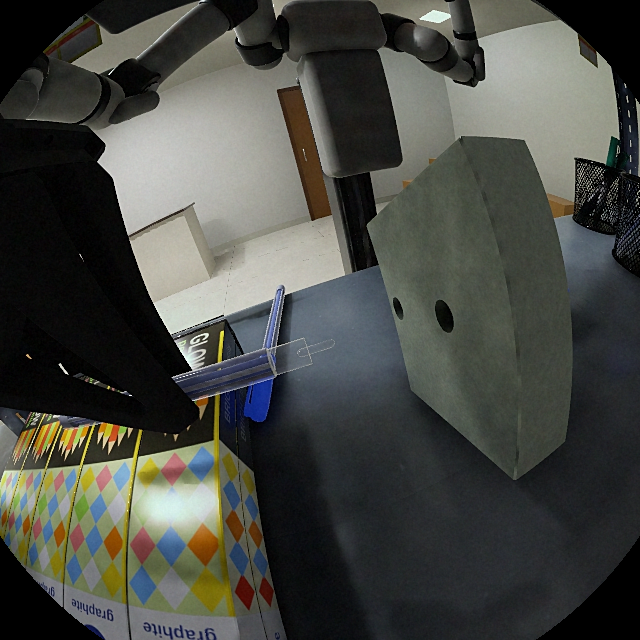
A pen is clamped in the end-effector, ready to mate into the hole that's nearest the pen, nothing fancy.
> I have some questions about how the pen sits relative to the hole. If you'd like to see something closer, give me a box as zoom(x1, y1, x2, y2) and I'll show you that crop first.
zoom(160, 170, 500, 510)
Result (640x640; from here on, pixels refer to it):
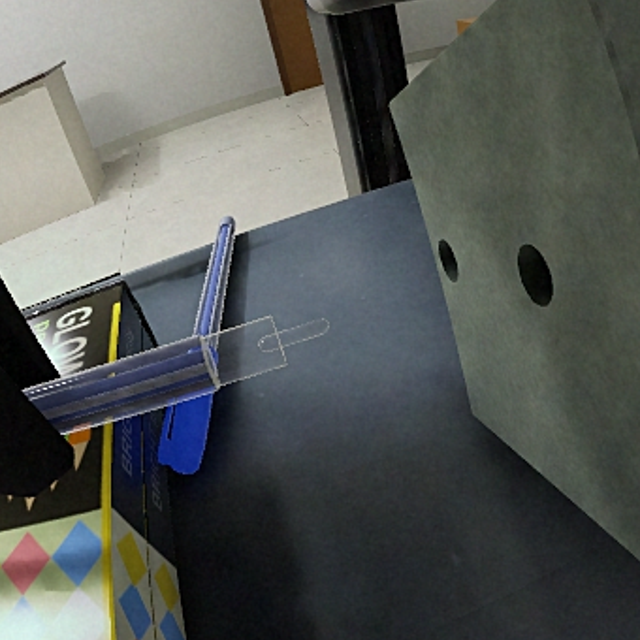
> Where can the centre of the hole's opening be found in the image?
[534, 275]
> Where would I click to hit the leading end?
[328, 324]
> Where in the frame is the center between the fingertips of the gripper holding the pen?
[60, 454]
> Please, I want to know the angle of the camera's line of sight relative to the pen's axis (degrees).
85°
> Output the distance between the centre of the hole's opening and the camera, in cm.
8.2 cm
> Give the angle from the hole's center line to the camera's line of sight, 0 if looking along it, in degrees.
62°
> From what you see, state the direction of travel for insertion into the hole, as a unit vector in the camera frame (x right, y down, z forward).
[0.95, -0.30, 0.05]
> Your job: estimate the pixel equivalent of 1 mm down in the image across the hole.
6.3
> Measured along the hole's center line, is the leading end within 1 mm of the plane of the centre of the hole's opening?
no
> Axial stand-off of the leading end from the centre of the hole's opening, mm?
33 mm
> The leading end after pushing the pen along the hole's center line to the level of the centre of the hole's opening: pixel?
[525, 257]
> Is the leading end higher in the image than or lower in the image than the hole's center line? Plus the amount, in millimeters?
higher, 3 mm
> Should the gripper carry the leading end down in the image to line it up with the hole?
yes
